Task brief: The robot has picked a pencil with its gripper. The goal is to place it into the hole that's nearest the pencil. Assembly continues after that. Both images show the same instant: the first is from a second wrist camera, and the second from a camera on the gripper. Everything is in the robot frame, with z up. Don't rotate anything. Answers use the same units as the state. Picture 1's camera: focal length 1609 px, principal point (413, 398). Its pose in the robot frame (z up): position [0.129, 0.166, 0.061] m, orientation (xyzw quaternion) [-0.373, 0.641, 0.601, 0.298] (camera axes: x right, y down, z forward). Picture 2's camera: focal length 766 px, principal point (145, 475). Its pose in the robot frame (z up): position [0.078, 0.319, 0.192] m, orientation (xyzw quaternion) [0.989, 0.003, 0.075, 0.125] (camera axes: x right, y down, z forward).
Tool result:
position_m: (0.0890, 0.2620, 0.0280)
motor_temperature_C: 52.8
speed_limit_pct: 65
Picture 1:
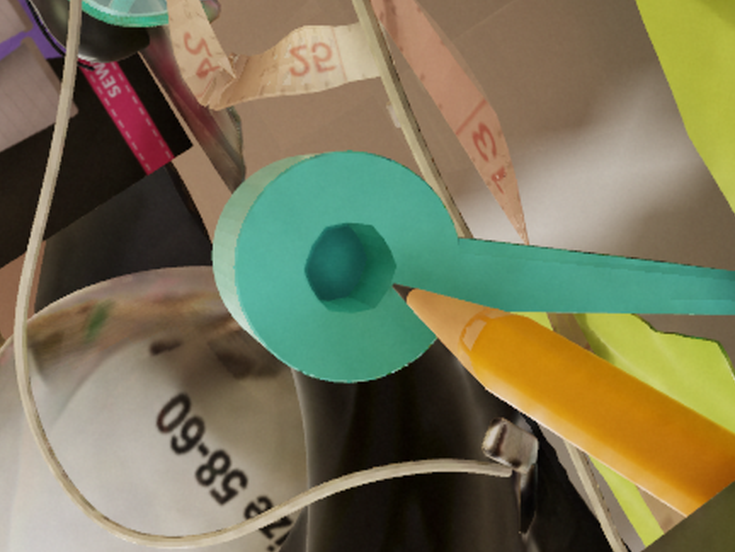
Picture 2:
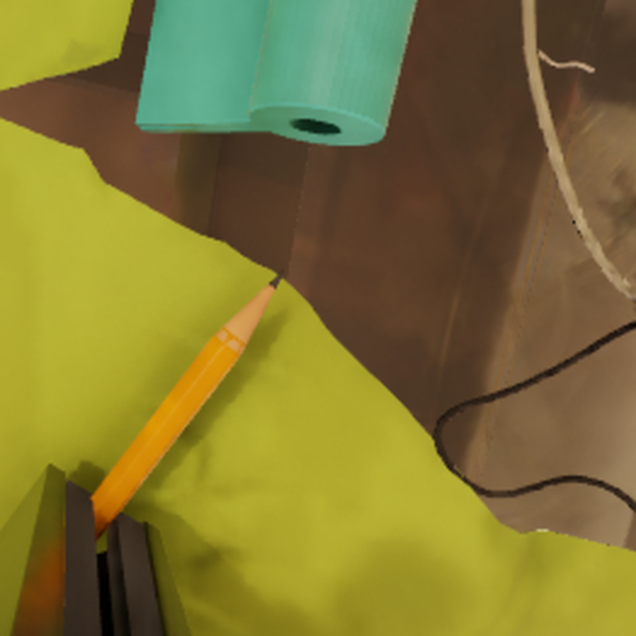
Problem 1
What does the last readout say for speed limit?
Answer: 65%

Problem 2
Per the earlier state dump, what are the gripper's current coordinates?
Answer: (0.0890, 0.2620, 0.0280)
